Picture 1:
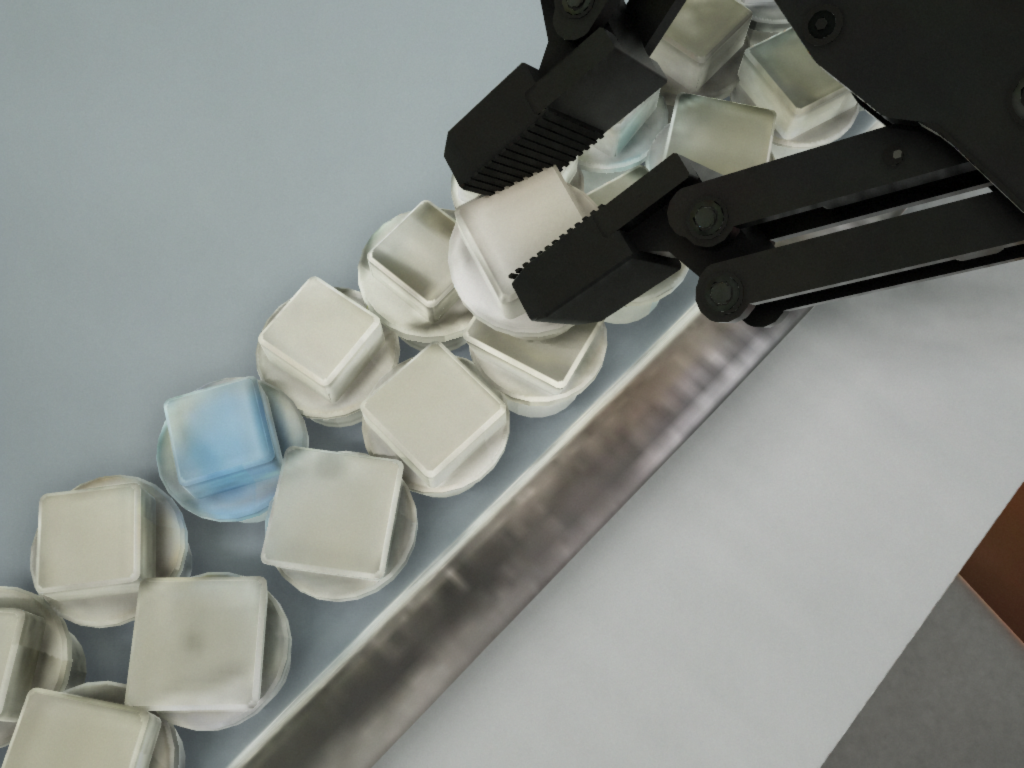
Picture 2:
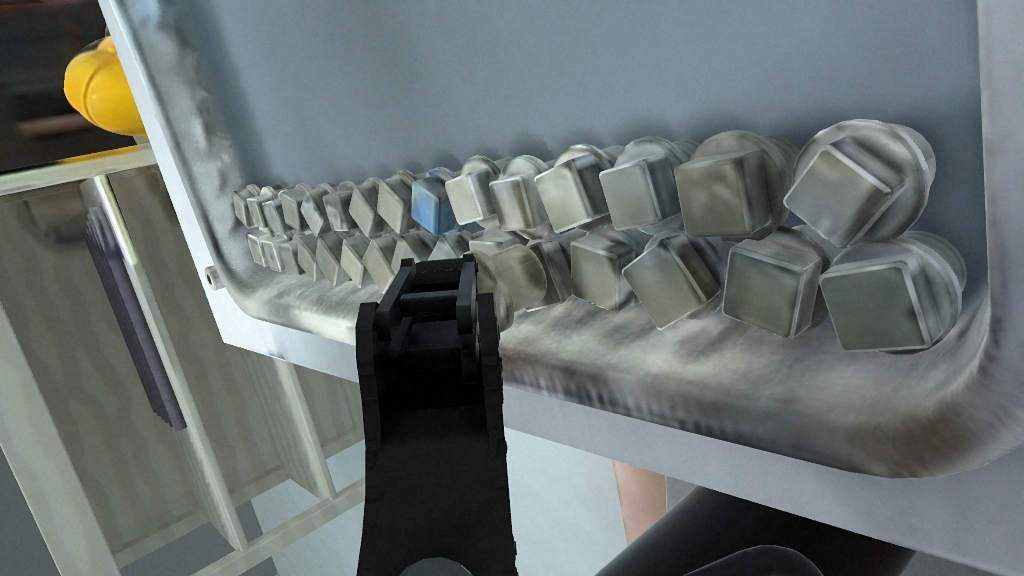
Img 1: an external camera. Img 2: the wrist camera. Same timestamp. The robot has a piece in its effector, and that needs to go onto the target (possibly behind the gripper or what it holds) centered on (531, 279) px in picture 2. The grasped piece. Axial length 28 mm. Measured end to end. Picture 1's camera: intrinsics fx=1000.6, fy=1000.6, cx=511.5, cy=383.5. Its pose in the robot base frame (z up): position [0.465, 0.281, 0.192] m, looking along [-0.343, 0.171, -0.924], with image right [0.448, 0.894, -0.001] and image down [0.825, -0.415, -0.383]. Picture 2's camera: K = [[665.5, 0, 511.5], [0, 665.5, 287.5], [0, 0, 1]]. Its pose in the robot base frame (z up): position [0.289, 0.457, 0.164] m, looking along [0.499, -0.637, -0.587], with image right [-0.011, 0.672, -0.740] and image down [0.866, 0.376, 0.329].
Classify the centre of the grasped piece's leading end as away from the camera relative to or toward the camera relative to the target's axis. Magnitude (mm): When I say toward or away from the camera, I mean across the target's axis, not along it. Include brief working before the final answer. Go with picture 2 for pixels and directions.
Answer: Picture 2: leading end at [530, 271], target at [531, 279]
Picture 1: leading end at [535, 290], target at [539, 315]
Let g be the gap along the axis, d the offset away from picture 2's camera, and s the offset downward in picture 2
s ≈ -2.4 mm
In picture 2 it looks -0.6 mm out along the axis: 0.79 g + 0.61 d = -0.6
In picture 1 it looks 4.5 mm out along the axis: 0.45 g - 0.83 d - 0.34 s = 4.5
Solving: g = 1.9 mm, d = -3.4 mm
So: Toward, 3.4 mm

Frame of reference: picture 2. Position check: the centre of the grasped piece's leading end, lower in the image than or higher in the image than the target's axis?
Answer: Higher

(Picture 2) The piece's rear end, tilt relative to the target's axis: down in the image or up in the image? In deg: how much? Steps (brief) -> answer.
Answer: Leading end at [530, 271]
10 mm back along its center line: [504, 282]
If it were straight, that would be at [506, 281]
The difference has a component of 0.4 px down in the image
At about 3.2 px/mm, that's 0.4 / 3.2 = 0.1 mm
Its rear end leans asin(0.1 / 10) = 1° that way, so its leading end points up in the image
So: Down, 1 degree

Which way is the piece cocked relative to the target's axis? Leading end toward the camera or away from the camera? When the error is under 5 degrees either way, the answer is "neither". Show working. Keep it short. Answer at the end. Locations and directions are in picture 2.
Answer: If it were straight, the piece would be seen about 52° from end-on
It's seen about 62° from end-on
Its rear end leans 62 - 52 = 10° away from the camera, so its leading end points toward the camera
So: Toward
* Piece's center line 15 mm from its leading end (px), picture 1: [531, 260]
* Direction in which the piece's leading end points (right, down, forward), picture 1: [0.06, 0.23, 0.97]
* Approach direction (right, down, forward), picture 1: [0.00, 0.38, 0.92]
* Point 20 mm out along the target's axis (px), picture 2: [484, 299]
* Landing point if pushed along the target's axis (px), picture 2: [534, 269]
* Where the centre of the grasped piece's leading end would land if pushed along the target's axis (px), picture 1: [535, 294]

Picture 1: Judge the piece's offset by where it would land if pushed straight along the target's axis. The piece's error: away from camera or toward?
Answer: Away from the camera.

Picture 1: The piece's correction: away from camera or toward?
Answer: Toward the camera.
